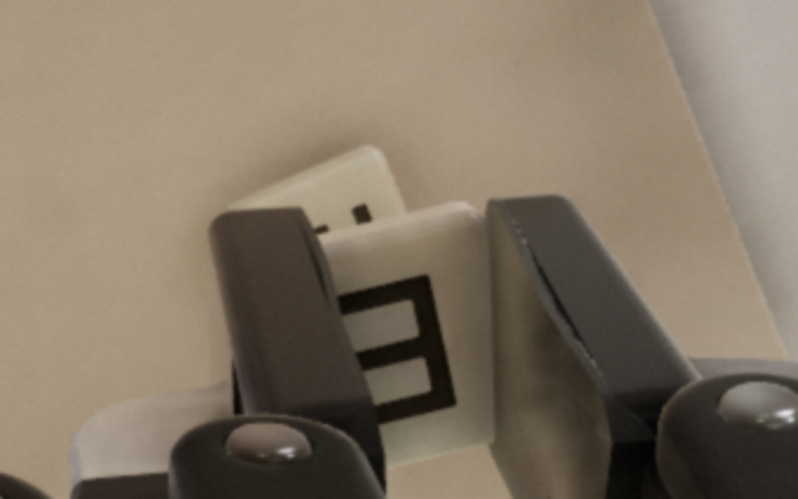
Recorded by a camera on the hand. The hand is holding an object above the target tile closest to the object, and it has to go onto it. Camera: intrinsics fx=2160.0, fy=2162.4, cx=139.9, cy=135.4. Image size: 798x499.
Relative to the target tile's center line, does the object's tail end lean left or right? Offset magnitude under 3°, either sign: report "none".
none
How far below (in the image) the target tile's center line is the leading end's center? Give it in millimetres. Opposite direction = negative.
-5.4
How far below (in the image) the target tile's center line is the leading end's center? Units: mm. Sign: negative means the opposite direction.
-5.4
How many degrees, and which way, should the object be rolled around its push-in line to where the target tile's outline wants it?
10° counterclockwise.
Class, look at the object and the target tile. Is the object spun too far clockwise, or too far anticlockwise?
clockwise
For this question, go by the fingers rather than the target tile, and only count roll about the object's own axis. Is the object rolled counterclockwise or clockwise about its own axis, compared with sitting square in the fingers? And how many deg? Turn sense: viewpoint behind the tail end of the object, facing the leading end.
Counterclockwise, 10°
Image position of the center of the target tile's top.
(332, 259)
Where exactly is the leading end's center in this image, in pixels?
(383, 336)
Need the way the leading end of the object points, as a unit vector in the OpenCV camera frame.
[-0.06, -0.13, 0.99]
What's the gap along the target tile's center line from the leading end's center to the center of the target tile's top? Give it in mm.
Hard to tell from nearly end-on: probably 41 to 66 mm. A side view would settle it.
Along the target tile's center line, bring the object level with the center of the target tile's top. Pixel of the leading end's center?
(291, 211)
